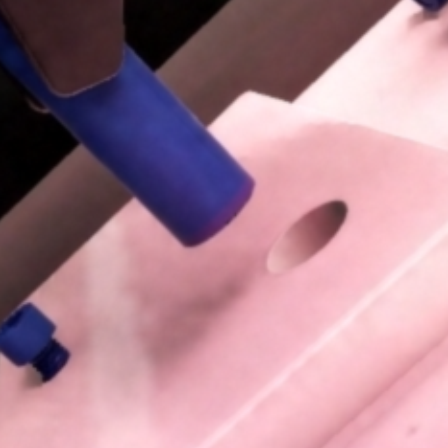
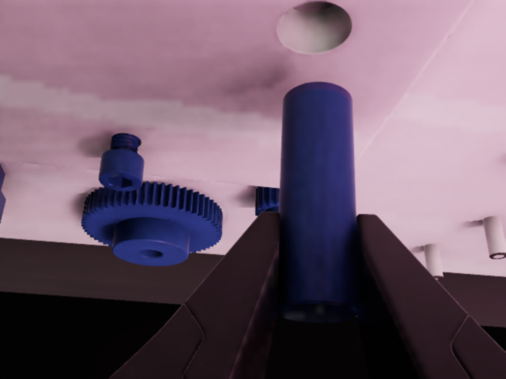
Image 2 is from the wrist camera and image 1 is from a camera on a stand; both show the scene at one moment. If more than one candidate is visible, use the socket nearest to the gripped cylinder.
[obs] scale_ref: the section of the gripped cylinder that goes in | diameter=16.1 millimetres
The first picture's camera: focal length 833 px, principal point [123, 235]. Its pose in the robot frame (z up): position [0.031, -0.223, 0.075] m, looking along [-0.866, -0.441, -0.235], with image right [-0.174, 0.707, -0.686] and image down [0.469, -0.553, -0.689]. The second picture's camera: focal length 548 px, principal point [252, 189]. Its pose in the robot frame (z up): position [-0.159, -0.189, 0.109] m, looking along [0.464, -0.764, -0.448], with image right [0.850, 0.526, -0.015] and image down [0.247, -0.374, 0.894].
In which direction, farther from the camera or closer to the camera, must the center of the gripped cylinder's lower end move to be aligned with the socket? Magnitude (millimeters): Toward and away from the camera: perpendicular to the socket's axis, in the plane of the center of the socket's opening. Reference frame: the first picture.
Farther, 2.9 mm

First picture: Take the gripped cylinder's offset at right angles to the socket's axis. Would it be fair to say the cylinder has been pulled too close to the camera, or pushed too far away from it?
pulled

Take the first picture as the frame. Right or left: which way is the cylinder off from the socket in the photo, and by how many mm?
Left, 8.0 mm

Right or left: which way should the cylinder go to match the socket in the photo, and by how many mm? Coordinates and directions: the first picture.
Right, 8.0 mm

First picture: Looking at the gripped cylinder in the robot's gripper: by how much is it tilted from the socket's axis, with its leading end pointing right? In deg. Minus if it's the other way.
1

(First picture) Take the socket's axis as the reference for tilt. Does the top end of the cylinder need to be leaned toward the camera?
Yes

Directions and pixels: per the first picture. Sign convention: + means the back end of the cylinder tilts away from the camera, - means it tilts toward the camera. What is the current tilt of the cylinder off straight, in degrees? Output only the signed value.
+2
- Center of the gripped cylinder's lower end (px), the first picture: [220, 214]
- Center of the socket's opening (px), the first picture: [305, 235]
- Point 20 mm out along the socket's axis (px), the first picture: [229, 152]
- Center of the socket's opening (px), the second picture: [314, 29]
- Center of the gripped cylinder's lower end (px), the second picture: [317, 101]
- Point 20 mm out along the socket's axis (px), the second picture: [317, 101]
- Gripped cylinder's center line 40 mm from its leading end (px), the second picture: [318, 266]
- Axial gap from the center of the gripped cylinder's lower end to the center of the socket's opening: 14.0 mm
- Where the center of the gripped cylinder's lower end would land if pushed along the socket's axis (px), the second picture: [315, 54]
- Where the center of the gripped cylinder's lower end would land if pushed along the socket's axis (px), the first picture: [274, 272]

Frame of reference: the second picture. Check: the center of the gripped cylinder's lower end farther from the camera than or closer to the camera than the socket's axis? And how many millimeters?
Farther, 8.5 mm

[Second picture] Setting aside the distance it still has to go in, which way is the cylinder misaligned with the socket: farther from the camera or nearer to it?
Farther
